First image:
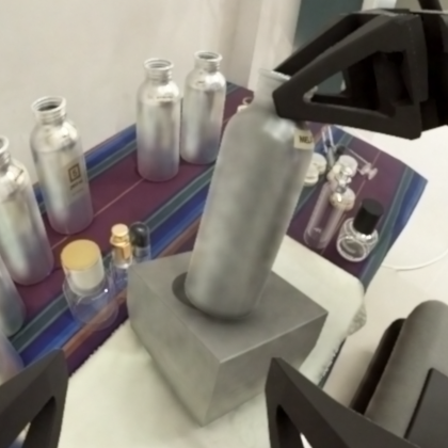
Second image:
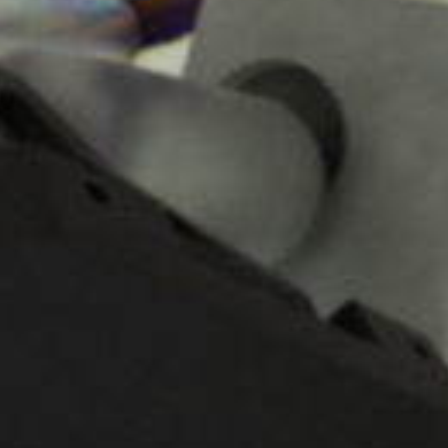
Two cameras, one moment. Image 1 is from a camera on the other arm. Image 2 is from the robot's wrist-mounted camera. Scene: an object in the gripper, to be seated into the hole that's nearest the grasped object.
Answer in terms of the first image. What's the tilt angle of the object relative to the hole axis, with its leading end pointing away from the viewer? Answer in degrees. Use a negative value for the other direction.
1
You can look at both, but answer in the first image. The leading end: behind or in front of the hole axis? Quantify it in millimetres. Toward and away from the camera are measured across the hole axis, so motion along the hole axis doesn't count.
In front, 10.0 mm
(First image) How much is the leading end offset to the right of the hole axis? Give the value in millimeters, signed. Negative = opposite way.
9.4
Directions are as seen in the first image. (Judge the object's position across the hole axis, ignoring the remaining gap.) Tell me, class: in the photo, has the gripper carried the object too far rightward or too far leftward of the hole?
It has carried it too far rightward.
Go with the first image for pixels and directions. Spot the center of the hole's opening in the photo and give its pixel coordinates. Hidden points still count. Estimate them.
(208, 289)
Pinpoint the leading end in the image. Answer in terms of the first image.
(220, 295)
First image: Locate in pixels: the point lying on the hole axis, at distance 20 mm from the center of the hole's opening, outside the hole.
(212, 266)
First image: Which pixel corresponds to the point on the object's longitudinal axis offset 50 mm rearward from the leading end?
(241, 233)
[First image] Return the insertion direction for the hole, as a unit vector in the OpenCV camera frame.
[-0.11, 0.86, 0.50]
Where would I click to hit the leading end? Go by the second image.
(248, 179)
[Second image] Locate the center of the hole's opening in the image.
(265, 140)
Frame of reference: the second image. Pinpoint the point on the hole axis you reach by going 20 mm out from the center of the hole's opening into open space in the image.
(237, 130)
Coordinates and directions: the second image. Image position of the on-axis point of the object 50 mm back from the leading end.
(172, 177)
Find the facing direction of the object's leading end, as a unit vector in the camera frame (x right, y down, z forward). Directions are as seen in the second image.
[0.50, 0.15, 0.85]
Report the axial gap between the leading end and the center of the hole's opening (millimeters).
4.3 mm
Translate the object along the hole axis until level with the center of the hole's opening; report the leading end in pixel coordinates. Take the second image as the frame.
(254, 181)
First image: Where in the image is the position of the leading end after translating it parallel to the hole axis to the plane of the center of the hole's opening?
(219, 299)
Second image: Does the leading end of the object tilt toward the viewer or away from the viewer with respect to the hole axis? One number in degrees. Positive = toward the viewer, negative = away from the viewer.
-4
